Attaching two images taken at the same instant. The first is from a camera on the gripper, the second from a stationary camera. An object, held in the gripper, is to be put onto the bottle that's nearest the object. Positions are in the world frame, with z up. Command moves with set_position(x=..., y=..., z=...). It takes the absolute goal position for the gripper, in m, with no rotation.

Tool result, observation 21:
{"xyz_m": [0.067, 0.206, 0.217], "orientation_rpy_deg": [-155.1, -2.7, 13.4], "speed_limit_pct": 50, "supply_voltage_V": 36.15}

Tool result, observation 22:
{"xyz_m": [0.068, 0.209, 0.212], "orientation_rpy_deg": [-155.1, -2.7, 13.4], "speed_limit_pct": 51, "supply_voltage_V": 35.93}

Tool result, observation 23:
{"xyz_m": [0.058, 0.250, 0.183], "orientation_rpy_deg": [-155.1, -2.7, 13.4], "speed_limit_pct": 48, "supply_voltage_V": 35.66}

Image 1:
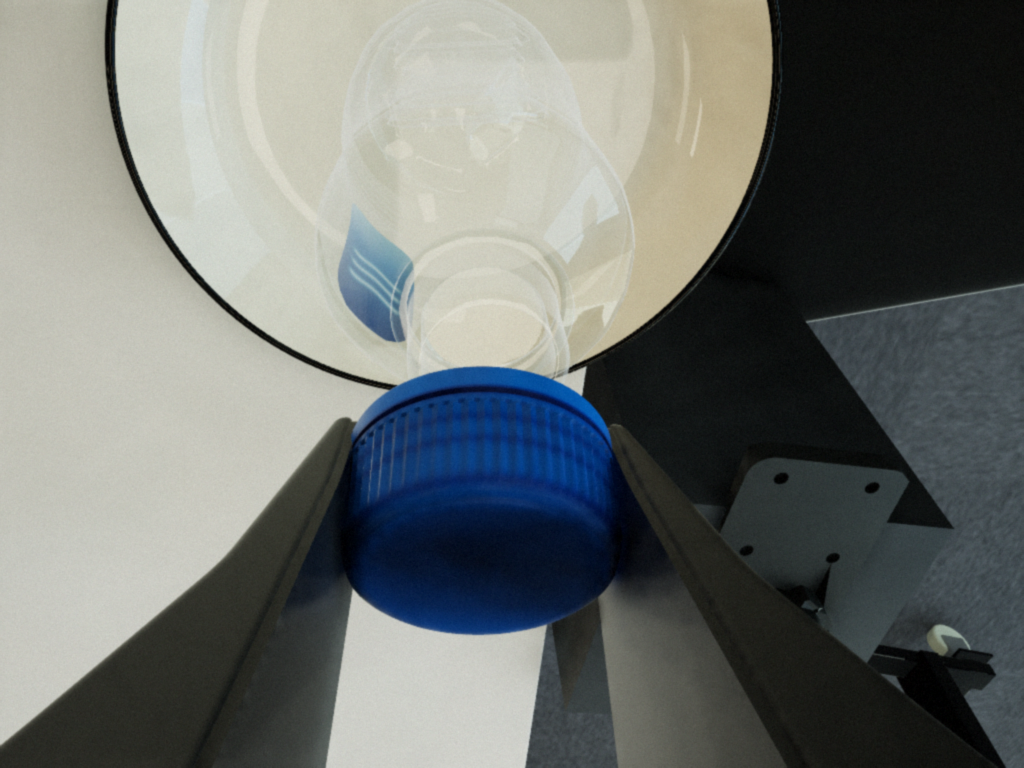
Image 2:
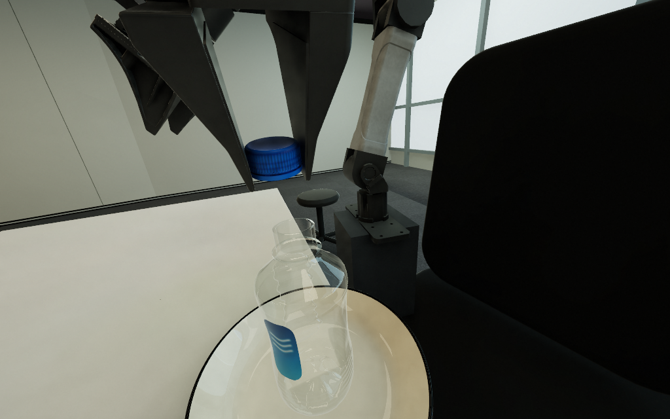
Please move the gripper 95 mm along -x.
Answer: set_position(x=-0.037, y=0.250, z=0.183)
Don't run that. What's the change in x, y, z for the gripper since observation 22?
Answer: [-0.010, 0.041, -0.029]
